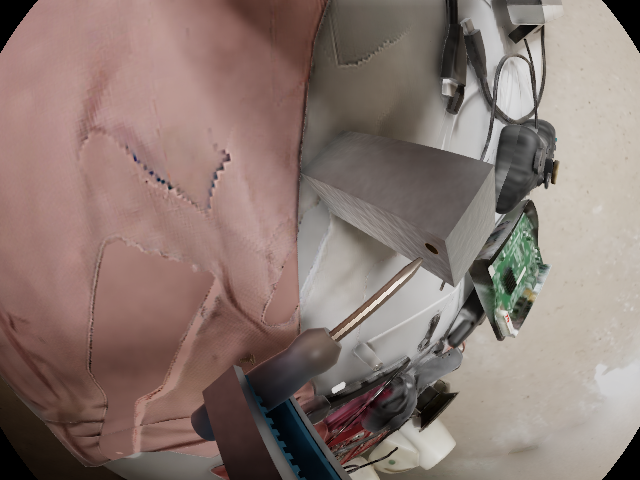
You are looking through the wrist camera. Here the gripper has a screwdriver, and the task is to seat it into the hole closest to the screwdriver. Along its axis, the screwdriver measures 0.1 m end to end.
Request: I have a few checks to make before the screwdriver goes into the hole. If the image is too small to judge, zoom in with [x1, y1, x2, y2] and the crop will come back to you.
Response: [330, 210, 450, 330]
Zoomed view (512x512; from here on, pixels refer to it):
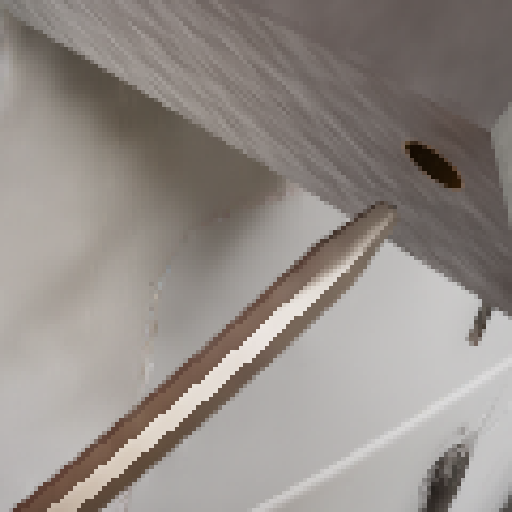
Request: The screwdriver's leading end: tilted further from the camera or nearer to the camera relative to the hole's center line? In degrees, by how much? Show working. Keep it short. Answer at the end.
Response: If it were straight, the screwdriver would be seen about 74° from end-on
It's seen about 75° from end-on
Its tail end leans 75 - 74 = 1° further from the camera, so its leading end points nearer to the camera
Answer: nearer, 1 degree
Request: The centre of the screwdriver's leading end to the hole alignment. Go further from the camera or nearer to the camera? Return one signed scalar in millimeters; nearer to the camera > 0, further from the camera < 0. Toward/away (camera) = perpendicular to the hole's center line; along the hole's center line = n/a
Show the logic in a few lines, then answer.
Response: Leading end at [394, 205], hole at [433, 165]
Gap along the axis ≈ 1.4 mm
Pushed straight in, it lands at [406, 190]
Its miss has a component of 36.6 px further from the camera
Scale that way ≈ 4.52 px/mm
Offset = 36.6 / 4.52 = 8.1 mm
Answer: 8.1
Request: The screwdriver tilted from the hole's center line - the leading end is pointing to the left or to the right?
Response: right
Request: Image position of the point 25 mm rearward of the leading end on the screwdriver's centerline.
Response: [135, 443]
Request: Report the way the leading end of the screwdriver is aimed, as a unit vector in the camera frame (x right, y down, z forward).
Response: [0.75, -0.66, 0.02]
